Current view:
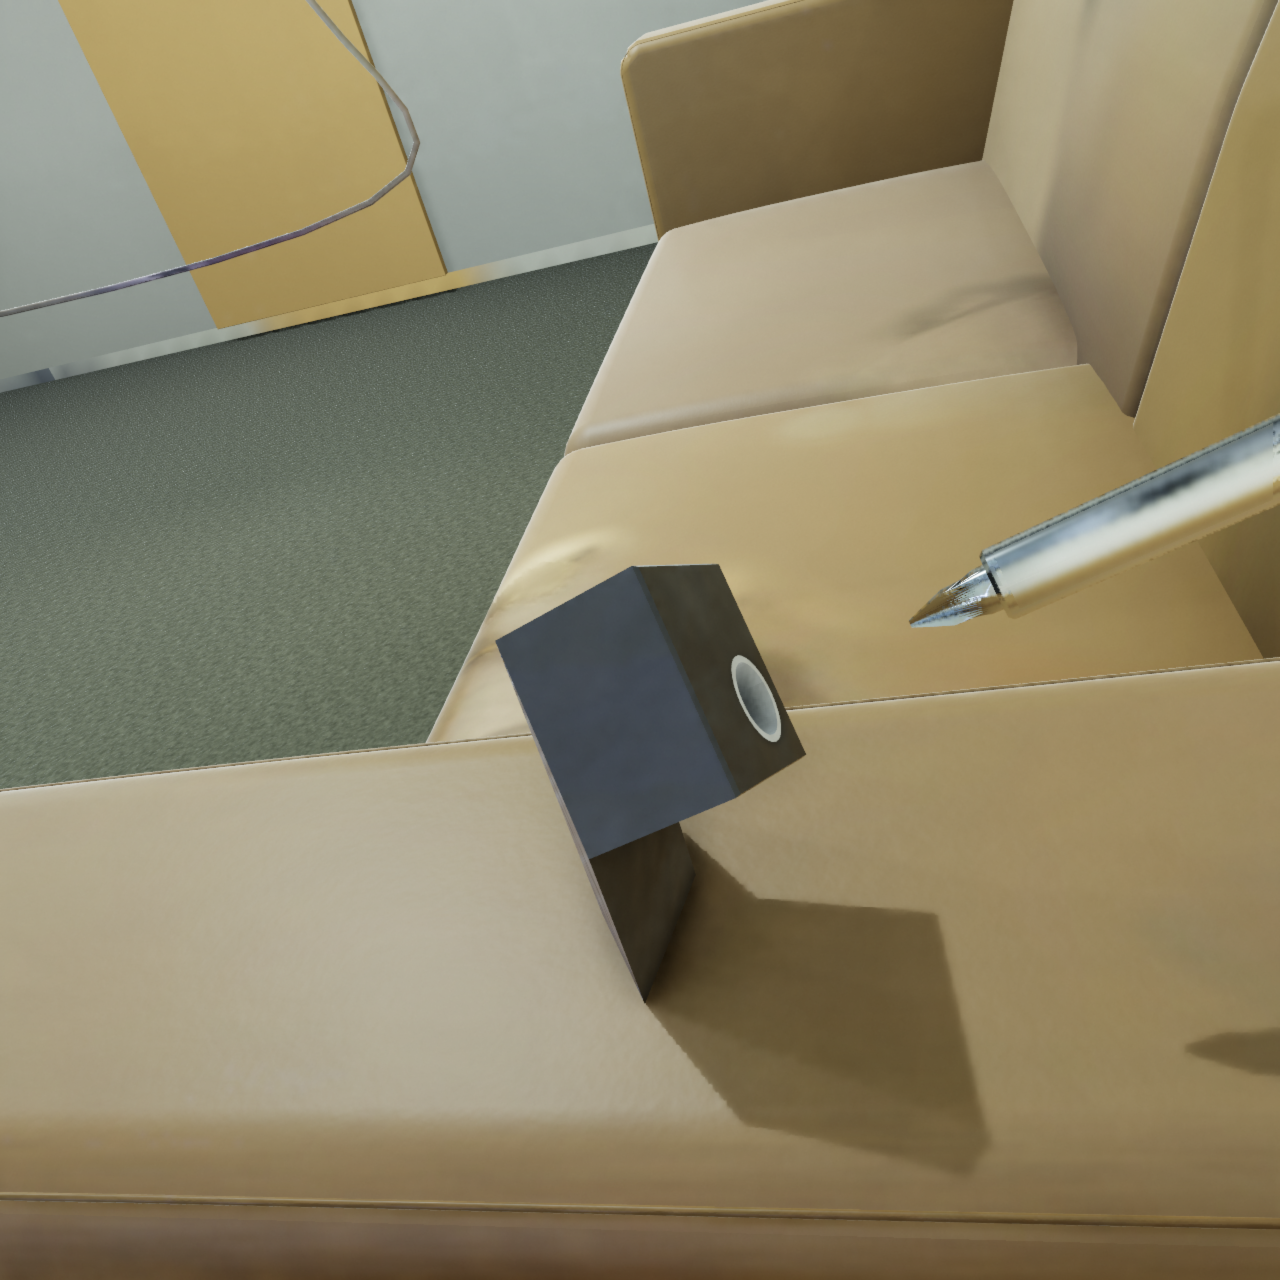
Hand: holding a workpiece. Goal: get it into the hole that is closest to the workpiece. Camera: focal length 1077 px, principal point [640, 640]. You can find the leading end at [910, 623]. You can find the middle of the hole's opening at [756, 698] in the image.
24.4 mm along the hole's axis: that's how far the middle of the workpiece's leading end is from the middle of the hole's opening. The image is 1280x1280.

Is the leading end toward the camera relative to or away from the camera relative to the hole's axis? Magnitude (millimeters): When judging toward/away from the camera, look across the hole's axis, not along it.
Toward, 4.2 mm

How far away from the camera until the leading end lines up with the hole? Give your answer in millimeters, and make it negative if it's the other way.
+4.2

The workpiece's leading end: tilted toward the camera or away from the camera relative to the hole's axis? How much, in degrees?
Toward, 5°

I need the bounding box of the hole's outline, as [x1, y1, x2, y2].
[735, 662, 777, 734]

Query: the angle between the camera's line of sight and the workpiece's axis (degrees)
84°

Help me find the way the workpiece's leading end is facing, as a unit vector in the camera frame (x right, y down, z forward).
[-0.85, 0.41, 0.33]

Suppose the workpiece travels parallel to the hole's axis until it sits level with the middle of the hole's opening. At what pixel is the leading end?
[745, 699]

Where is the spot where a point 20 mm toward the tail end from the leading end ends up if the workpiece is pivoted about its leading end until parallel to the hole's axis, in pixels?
[1064, 553]

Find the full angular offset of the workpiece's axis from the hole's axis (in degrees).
5°
